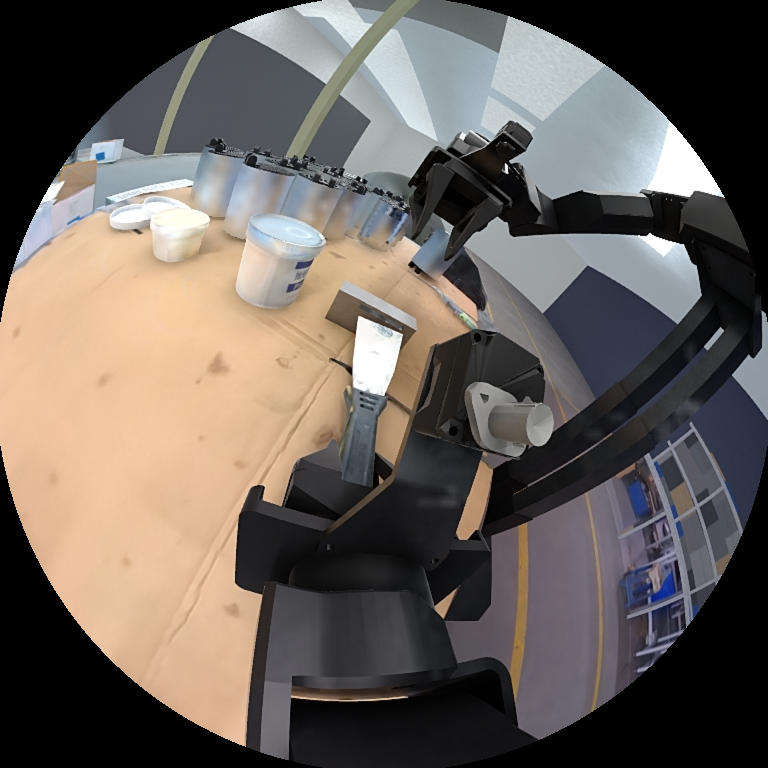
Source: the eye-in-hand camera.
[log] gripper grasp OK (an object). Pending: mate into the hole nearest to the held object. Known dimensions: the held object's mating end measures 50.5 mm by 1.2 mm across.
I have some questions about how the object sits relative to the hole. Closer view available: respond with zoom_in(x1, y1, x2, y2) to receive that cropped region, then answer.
zoom_in(270, 250, 500, 480)
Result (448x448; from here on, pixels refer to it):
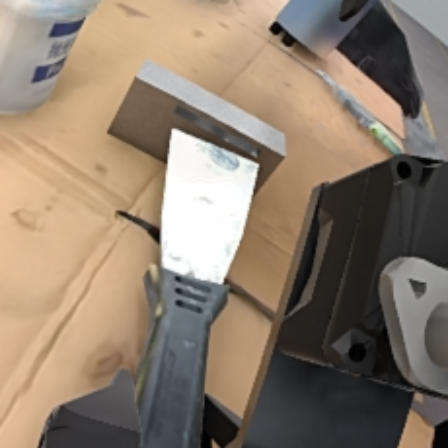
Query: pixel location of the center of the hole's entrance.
x=217, y=131
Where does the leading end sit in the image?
x=216, y=146
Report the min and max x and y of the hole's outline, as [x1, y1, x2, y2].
[172, 105, 261, 157]
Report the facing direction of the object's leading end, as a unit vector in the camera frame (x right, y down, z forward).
[0.11, -0.74, 0.67]
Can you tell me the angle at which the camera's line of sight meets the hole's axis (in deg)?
29°
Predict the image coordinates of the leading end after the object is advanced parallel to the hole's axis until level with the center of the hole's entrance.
x=218, y=130
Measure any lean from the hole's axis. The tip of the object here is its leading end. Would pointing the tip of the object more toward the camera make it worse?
Yes
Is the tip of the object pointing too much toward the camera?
Yes
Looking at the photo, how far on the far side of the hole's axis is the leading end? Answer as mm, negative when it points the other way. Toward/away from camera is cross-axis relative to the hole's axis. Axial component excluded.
-0.6
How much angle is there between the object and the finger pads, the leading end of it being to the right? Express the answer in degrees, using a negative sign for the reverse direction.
1
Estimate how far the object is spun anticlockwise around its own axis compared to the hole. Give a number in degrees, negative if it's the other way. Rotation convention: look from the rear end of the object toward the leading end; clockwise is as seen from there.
6
